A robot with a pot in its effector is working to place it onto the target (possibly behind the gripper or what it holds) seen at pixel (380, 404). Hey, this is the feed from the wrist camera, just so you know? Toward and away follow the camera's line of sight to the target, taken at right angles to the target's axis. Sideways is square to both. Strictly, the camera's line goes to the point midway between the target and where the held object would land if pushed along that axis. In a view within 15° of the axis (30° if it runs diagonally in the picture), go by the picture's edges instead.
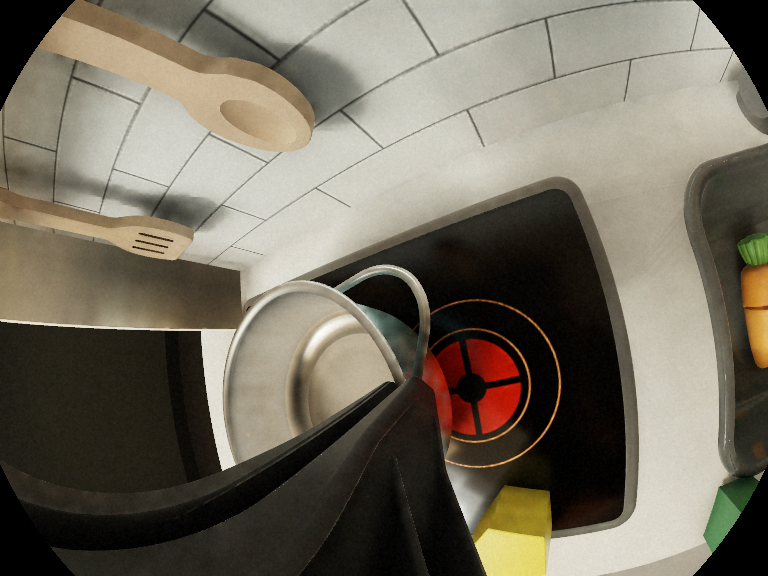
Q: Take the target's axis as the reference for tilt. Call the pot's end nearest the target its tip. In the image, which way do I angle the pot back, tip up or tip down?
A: Tip up

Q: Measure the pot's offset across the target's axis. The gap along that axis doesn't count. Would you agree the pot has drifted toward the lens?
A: No

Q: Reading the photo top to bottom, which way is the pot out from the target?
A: Toward the top

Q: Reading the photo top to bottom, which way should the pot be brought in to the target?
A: Toward the bottom
